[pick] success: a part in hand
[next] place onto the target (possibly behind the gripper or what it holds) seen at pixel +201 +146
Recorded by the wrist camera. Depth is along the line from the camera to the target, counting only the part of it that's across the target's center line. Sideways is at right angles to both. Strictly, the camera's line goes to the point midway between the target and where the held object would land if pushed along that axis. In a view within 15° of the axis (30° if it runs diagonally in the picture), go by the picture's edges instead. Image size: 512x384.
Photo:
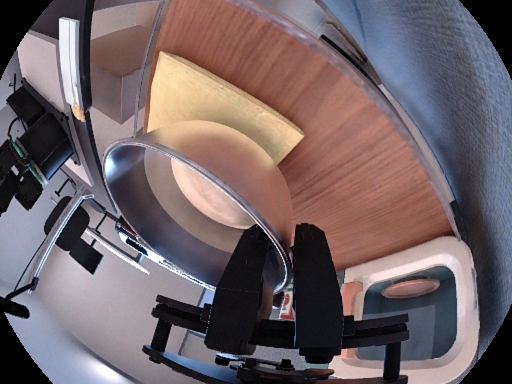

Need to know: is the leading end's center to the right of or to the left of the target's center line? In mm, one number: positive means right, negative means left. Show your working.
Leading end at [220, 185], target at [201, 146]
Gap along the axis ≈ 20.1 mm
Pushed straight on, it lands at [231, 165]
Its miss has a component of 36.0 px right
Scale that way ≈ 1.36 px/mm
Offset = 36.0 / 1.36 = 26.5 mm
Final answer: 26.5
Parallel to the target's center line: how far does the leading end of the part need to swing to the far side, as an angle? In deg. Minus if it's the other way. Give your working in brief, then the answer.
If it were straight, the part would be seen about 55° from end-on
It's seen about 50° from end-on
Its tail end leans 55 - 50 = 5° to the near side, so its leading end points to the far side
Final answer: -5
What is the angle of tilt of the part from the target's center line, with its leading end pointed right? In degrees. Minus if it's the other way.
7
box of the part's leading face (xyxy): [170, 124, 283, 228]
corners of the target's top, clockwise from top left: [157, 50], [306, 135], [233, 209], [144, 156]
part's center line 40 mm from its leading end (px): [187, 229]
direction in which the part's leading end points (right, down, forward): [0.35, -0.64, 0.69]
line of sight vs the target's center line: 49 degrees
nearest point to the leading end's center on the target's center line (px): [187, 164]
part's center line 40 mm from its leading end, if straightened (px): [194, 236]
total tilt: 8 degrees
